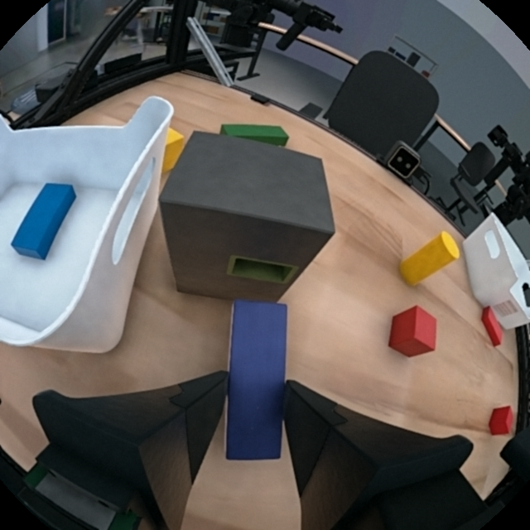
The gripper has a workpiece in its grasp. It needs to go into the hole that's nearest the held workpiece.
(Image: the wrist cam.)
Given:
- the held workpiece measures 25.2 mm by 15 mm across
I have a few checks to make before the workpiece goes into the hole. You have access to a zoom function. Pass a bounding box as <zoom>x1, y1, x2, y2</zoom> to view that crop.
<zoom>80, 240, 360, 520</zoom>
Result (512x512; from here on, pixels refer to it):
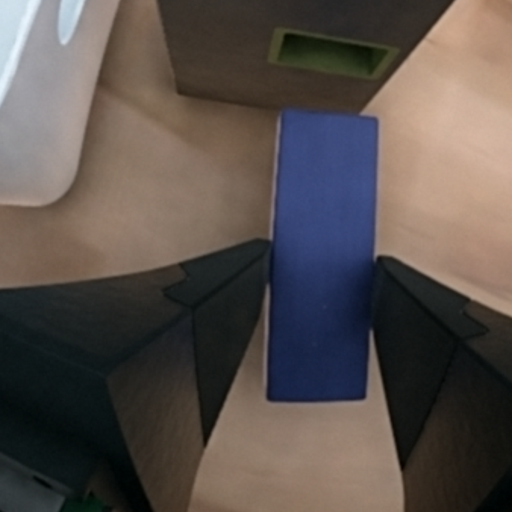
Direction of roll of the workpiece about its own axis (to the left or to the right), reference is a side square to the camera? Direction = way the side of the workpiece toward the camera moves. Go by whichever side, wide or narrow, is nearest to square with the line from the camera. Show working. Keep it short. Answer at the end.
Across its leading end, its midline runs from (279, 113) to (372, 121)
Square to the camera, that would run from (279, 114) to (373, 119)
So it's rolled about 9° to the right
=> right
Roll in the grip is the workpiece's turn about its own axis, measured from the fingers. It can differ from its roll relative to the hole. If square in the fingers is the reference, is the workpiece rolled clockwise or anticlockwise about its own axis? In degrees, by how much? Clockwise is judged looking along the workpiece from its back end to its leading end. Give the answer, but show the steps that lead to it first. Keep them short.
Across its leading end, its midline runs from (279, 113) to (372, 121)
Square in the fingers, that would run from (279, 114) to (373, 119)
So it's rolled about 9° clockwise
=> 9° clockwise
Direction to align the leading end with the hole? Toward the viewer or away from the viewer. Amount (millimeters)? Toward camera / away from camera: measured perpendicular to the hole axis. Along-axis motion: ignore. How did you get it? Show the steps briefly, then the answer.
Leading end at (326, 117), hole at (331, 56)
Gap along the axis ≈ 12.2 mm
Pushed straight in, it lands at (329, 76)
Its miss has a component of 20.5 px away from the viewer
Scale that way ≈ 1.7 px/mm
Offset = 20.5 / 1.7 = 12.1 mm
=> 12.1 mm toward
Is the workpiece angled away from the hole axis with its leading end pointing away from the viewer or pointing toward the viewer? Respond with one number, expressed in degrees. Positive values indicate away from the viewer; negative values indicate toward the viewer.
-8
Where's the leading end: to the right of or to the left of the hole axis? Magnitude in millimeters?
0.1 mm left
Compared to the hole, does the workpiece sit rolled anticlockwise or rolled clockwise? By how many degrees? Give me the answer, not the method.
3° anticlockwise
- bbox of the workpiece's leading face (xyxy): [278, 106, 380, 126]
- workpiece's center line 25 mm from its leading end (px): (321, 211)
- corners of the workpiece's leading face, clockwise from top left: (281, 106), (380, 115), (365, 126), (278, 118)
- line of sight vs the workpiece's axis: 78°
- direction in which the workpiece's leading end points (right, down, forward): [0.05, -0.93, 0.37]
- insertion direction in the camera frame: [0.05, -0.87, 0.50]
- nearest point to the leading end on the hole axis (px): (328, 100)
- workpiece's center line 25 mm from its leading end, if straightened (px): (321, 210)
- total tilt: 8°
